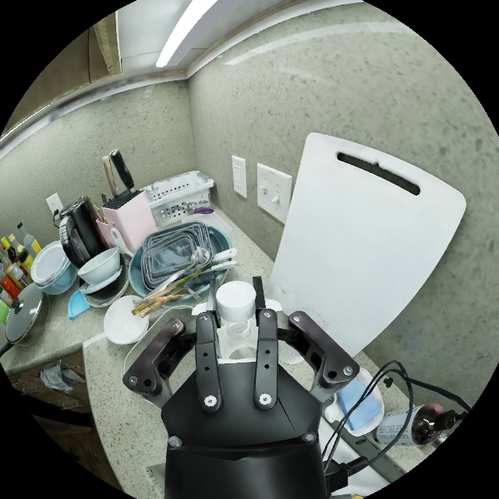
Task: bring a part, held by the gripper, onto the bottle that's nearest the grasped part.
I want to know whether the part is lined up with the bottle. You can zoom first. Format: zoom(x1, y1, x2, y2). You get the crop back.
zoom(190, 270, 290, 370)
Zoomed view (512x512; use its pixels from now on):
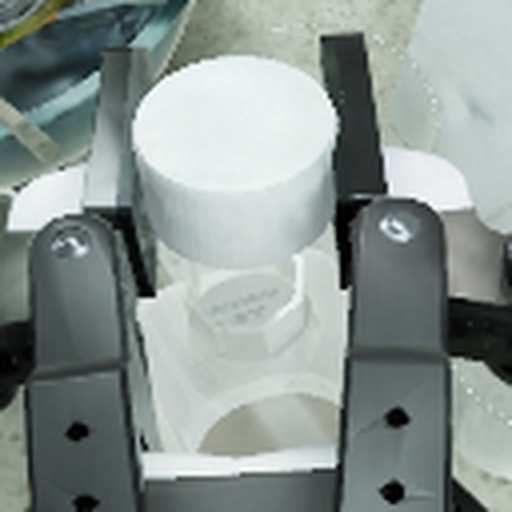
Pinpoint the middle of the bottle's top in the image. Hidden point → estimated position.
(242, 278)
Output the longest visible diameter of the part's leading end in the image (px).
193 px
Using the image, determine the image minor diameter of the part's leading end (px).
140 px
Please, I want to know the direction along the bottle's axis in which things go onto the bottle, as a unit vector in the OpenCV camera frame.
[0.03, 0.74, 0.67]
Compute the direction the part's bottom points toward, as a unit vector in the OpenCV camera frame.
[0.03, 0.87, 0.50]
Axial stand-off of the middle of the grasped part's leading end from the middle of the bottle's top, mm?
42.9 mm
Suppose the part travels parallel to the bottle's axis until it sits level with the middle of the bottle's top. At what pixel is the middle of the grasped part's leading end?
(259, 304)
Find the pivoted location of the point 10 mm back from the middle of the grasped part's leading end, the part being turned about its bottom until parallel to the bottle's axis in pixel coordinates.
(236, 162)
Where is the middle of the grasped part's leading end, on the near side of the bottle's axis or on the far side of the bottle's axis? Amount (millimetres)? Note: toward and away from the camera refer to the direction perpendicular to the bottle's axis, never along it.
near side, 6.3 mm
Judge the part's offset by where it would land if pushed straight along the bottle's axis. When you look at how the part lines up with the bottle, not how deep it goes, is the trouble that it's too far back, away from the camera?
No
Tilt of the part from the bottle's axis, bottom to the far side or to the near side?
near side
